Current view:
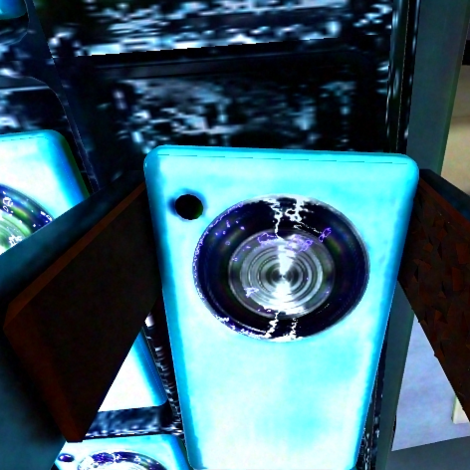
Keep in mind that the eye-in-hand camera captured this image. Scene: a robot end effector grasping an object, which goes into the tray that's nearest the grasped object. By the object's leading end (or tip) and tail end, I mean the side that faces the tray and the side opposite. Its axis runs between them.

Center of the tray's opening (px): [256, 291]
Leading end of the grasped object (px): [277, 338]
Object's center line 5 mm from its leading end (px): [277, 352]
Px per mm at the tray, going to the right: 3.3
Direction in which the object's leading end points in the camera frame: [-0.02, -0.48, 0.88]
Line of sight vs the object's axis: 44°
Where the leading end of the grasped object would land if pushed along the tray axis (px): [277, 305]
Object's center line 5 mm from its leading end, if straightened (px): [277, 352]
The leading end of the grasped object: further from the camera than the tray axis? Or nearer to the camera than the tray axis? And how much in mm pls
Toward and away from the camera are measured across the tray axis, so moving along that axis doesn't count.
5.5 mm further
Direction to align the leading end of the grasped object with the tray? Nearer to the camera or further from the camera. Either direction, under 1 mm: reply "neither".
Nearer
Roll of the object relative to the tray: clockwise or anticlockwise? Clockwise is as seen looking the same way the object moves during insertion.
Clockwise
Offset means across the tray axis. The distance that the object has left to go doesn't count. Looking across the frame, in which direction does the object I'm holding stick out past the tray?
To the right.
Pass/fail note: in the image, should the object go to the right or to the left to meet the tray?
To the left
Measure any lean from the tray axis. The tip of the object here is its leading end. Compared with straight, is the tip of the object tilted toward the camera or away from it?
The tip is tilted 2° away from the camera.
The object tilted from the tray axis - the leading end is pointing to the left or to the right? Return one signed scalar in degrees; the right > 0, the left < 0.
1
